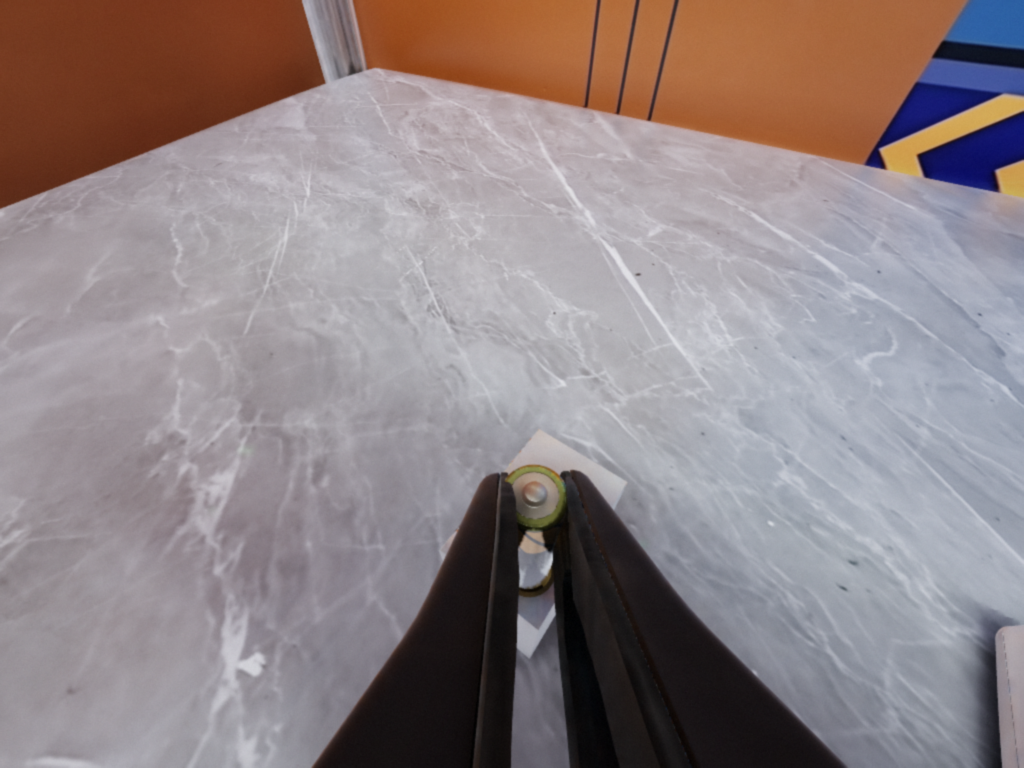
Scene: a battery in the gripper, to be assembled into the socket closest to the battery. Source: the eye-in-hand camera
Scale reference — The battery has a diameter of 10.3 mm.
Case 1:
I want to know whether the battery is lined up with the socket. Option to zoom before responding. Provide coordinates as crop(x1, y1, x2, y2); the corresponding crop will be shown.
crop(470, 470, 620, 620)
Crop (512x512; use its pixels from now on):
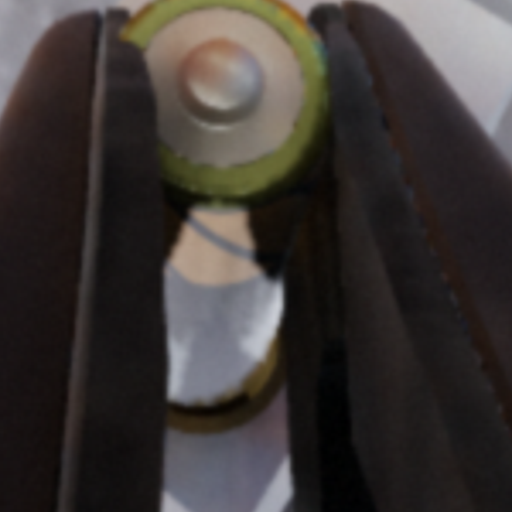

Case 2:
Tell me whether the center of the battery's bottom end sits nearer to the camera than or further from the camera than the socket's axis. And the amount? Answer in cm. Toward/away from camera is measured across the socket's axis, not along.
0.04 cm nearer

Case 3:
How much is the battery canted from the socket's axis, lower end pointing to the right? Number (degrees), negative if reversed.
0

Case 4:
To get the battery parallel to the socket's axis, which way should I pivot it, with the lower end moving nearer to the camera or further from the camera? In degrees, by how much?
3 deg nearer

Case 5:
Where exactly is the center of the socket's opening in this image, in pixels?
(200, 331)

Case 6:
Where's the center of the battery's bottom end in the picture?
(197, 326)

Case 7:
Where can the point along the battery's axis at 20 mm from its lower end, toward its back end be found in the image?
(205, 240)

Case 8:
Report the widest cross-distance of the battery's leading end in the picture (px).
161

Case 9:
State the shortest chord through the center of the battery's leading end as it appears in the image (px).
150

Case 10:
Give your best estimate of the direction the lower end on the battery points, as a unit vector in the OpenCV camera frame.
[0.01, 0.60, 0.80]

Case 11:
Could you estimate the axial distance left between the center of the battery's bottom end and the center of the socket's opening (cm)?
0.24

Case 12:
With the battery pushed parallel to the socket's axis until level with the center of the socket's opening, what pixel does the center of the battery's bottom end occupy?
(196, 336)
